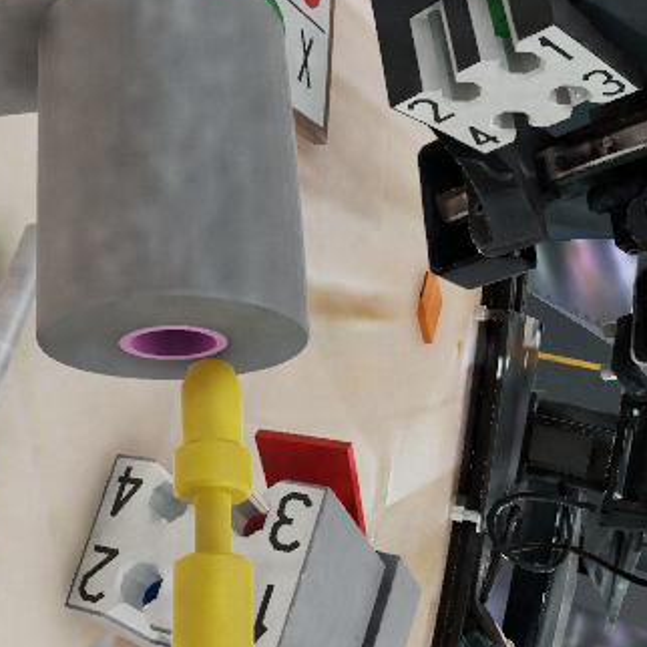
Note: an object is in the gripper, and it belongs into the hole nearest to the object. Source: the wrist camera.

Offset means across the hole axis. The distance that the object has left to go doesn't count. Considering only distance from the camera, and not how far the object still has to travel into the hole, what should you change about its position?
Move it closer to the camera
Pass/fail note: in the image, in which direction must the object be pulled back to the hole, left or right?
Left
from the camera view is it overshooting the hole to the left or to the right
to the right
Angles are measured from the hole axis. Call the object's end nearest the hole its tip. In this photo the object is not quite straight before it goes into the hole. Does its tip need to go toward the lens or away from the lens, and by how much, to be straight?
Toward the lens, 9°
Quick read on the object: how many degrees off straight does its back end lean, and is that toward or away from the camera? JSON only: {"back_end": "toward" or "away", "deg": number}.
{"back_end": "toward", "deg": 9}
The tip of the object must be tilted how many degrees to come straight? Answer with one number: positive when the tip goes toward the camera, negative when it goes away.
+9°
